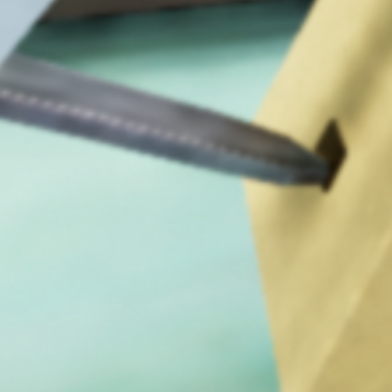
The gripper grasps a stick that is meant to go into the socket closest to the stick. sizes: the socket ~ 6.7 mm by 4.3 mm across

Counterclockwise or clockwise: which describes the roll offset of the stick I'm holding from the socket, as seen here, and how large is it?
Clockwise, 14°.
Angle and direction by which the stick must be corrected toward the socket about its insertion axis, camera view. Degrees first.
14° counterclockwise
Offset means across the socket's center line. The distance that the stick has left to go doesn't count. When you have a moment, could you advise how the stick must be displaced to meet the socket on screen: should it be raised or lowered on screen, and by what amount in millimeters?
Raised, 1.5 mm
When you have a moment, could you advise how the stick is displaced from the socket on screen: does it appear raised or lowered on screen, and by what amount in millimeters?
Lowered, 1.5 mm
